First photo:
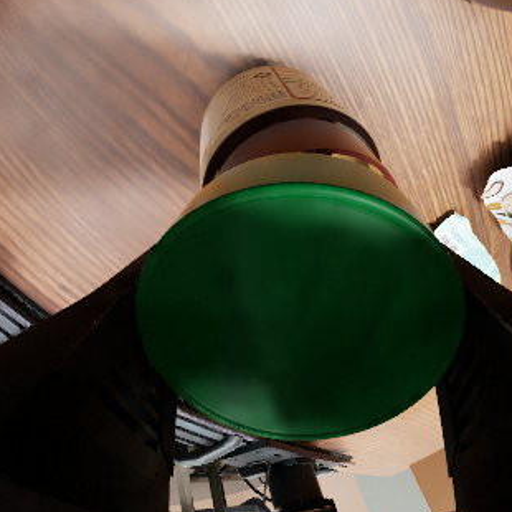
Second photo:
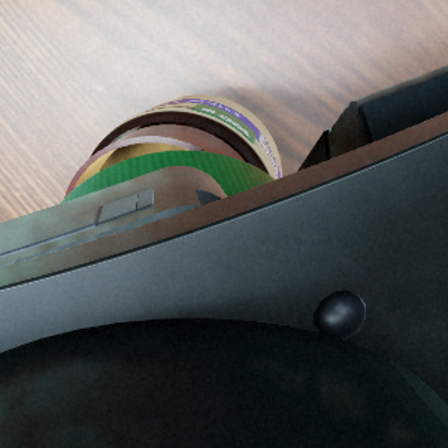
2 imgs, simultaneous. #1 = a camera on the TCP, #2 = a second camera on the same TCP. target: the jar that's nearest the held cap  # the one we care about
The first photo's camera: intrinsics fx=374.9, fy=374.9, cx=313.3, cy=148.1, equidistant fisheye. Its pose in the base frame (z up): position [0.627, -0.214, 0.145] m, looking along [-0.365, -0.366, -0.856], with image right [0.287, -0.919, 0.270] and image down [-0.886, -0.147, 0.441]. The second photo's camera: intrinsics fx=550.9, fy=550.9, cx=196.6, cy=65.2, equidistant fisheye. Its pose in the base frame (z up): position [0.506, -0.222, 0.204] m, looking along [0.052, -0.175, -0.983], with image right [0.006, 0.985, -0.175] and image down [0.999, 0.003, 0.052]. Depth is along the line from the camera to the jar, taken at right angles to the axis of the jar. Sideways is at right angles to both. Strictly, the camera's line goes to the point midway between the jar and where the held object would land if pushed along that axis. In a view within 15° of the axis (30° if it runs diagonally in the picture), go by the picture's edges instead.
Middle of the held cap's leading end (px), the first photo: (300, 287)
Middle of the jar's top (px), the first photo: (314, 235)
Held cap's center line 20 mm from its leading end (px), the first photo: (299, 337)
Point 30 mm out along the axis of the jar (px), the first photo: (347, 309)
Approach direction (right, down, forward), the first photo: [-0.27, -0.44, 0.86]
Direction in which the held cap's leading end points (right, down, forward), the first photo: [-0.02, -0.18, 0.98]
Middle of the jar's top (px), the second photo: (156, 237)
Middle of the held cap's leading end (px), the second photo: (176, 277)
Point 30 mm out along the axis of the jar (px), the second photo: (125, 281)
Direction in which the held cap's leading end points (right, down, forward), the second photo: [-0.15, -0.25, 0.96]
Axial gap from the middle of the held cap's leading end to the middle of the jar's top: 23 mm
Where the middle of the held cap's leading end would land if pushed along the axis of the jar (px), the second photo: (194, 243)
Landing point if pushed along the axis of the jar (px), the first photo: (281, 230)
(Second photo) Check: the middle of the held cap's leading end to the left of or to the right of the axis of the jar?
Right
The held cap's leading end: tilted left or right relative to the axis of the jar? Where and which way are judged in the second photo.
Left
